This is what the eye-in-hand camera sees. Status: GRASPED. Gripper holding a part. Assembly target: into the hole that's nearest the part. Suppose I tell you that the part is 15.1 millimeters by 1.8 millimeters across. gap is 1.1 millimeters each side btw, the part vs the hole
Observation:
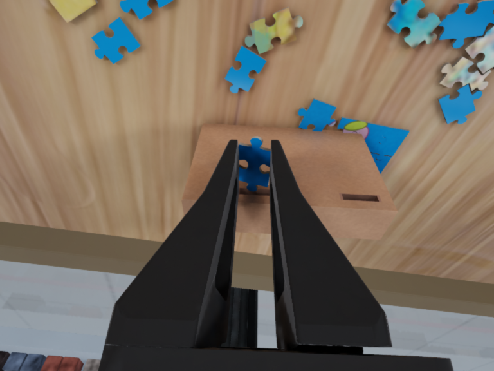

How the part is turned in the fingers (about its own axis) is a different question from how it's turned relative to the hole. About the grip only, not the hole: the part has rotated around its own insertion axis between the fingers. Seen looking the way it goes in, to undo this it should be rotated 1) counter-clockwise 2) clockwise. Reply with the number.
1
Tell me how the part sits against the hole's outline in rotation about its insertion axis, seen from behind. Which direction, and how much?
Clockwise, 15 degrees
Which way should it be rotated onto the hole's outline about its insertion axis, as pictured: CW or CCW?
CCW
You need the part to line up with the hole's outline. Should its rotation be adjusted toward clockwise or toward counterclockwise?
It should be adjusted toward counterclockwise.
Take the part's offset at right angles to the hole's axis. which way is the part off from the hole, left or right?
left
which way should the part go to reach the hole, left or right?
right
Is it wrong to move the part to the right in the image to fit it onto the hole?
No
